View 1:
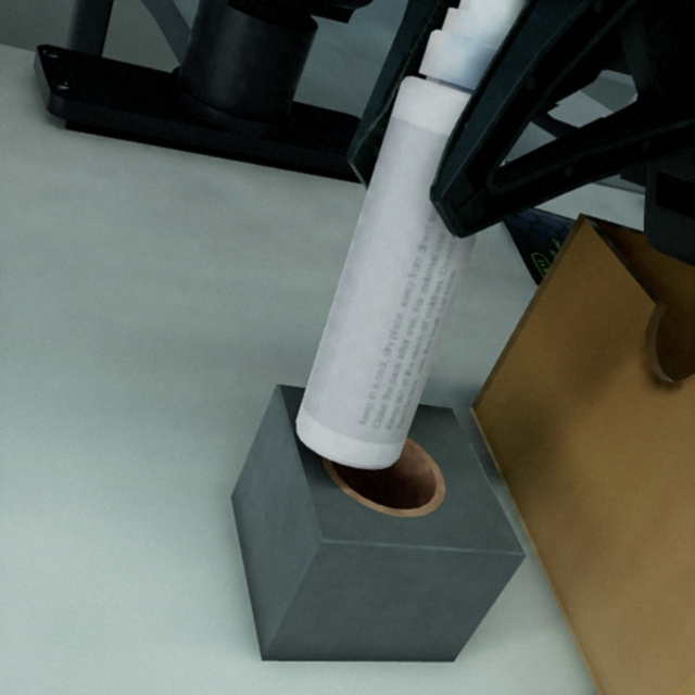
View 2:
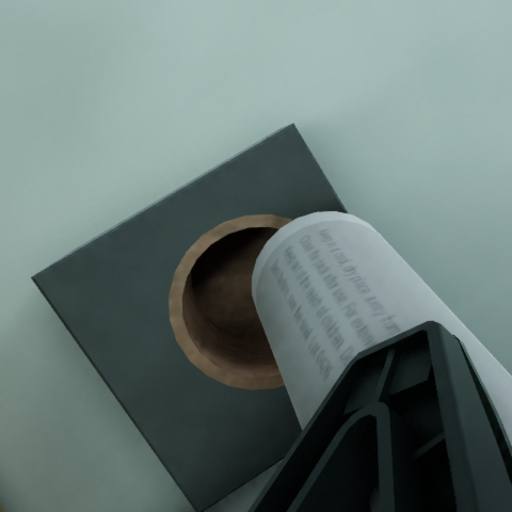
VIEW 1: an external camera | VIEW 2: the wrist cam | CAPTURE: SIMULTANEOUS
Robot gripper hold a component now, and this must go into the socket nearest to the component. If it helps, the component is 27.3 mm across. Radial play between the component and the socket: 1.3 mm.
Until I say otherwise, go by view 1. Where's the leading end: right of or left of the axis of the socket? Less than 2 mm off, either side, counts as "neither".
Left
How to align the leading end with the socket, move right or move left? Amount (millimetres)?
Right, 11.0 mm
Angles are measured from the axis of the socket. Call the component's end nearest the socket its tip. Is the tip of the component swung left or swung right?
It's swung right.
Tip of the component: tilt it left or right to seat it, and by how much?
Left by 7°
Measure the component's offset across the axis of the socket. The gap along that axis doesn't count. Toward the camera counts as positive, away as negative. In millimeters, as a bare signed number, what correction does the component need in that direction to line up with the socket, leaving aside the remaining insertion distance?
-6.2
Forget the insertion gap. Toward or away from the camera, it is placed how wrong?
Too much toward the camera
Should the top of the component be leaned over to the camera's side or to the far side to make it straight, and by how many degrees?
To the camera's side, 13 degrees.
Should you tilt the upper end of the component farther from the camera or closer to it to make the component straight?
closer
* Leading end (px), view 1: [345, 445]
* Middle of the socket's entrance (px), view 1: [383, 466]
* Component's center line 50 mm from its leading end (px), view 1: [407, 258]
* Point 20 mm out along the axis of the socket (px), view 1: [413, 408]
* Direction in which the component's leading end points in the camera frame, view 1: [-0.29, 0.91, 0.30]
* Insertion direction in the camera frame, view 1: [-0.35, 0.79, 0.51]
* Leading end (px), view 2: [321, 275]
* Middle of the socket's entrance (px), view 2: [261, 302]
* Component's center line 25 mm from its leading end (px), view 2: [355, 330]
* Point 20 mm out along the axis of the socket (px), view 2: [265, 324]
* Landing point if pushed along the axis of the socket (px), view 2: [318, 271]
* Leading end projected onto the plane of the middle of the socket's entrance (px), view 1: [338, 460]
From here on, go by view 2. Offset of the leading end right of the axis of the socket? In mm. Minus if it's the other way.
11.2
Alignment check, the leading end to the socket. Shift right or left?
Left
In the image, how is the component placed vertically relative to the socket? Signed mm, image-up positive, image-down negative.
+5.9 mm
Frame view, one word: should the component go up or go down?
down
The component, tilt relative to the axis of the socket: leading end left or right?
Left
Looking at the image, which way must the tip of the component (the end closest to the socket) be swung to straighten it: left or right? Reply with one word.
right
